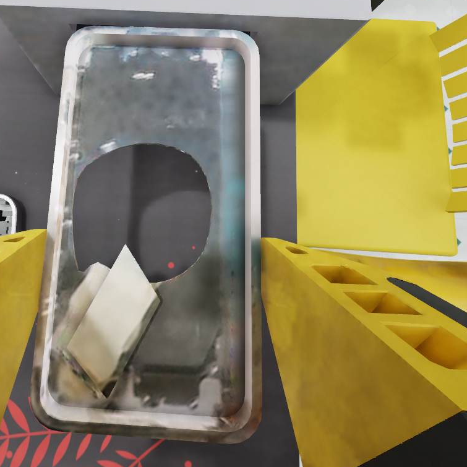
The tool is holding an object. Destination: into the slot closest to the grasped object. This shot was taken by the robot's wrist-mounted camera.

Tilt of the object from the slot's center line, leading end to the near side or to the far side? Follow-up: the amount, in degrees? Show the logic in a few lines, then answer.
Leading end at (162, 34)
50 mm back along its center line: (157, 146)
If it were straight, that would be at (156, 146)
The difference has a component of 0.0 px to the far side
At about 0.74 px/mm, that's 0.0 / 0.74 = 0.0 mm
Its tail end leans asin(0.0 / 50) = 0° that way
=> 0°
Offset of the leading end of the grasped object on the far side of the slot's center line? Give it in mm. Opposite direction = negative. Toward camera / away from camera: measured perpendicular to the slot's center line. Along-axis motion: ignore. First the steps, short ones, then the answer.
Leading end at (162, 34), slot at (162, 35)
Gap along the axis ≈ 1.7 mm
Pushed straight in, it lands at (162, 31)
Its miss has a component of 4.2 px to the near side
Scale that way ≈ 1.71 px/mm
Offset = 4.2 / 1.71 = 2.5 mm
=> -2.5
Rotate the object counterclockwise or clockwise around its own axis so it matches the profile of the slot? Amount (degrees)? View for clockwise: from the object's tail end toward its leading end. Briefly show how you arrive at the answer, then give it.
Across its leading end, its midline runs from (84, 32) to (241, 37)
Matched to the slot, that would run from (84, 31) to (241, 38)
So it's rolled about 1° counterclockwise
=> Clockwise, 1°
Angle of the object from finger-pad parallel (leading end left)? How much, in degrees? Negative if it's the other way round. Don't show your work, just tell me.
-1
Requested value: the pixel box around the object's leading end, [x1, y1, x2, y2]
[81, 25, 245, 43]
